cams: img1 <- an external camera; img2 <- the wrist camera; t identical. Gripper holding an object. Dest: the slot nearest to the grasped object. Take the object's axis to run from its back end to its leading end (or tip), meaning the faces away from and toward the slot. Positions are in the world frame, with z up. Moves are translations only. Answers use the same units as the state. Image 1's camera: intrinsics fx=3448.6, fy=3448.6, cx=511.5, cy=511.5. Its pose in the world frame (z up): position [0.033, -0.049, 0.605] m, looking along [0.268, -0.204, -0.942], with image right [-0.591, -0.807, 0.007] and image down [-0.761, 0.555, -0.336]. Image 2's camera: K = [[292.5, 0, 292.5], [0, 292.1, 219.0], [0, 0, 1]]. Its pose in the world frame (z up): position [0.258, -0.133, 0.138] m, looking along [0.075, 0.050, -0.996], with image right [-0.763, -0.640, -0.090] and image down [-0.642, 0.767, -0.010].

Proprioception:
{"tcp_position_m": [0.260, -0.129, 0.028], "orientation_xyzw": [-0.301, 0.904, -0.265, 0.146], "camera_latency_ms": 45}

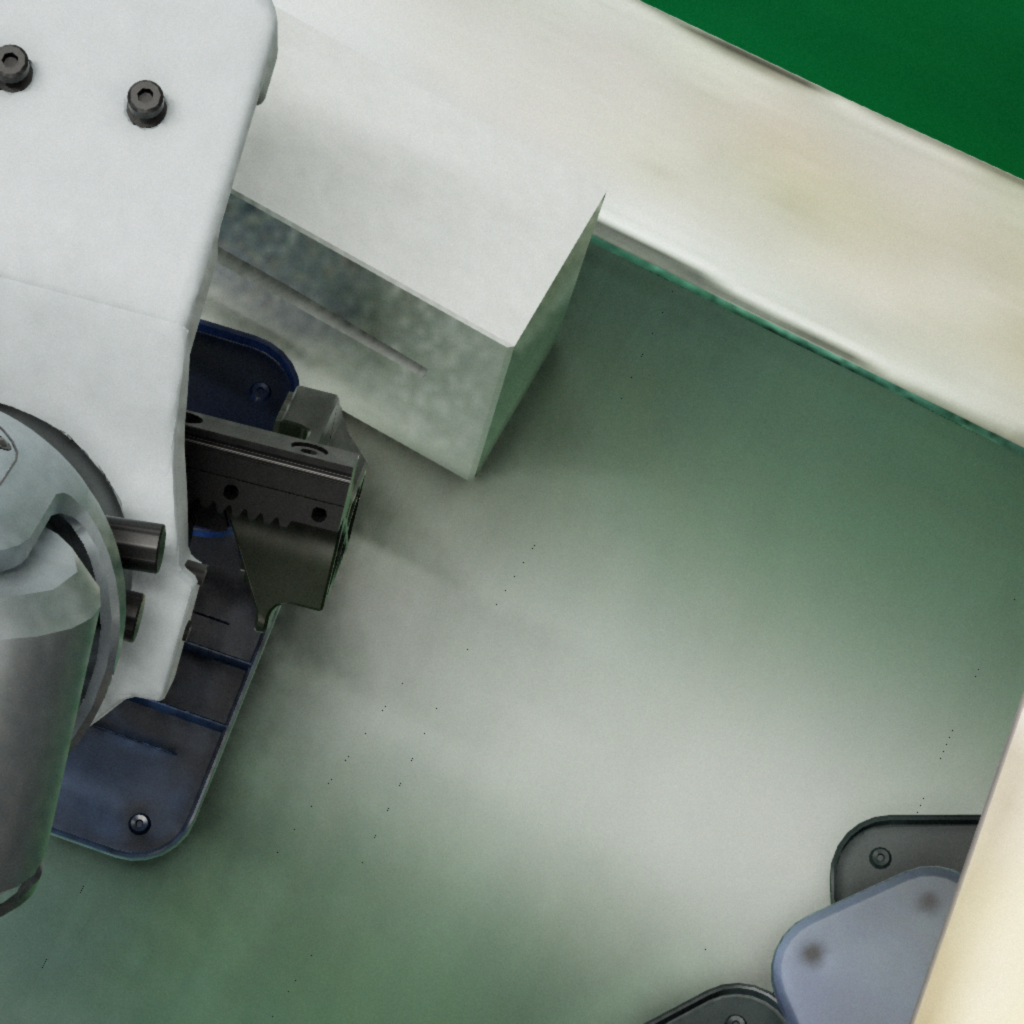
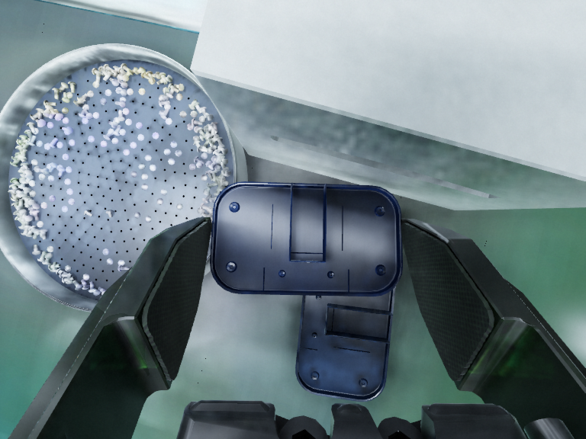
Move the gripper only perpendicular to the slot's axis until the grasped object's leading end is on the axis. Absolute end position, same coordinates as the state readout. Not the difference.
[0.240, -0.139, 0.048]
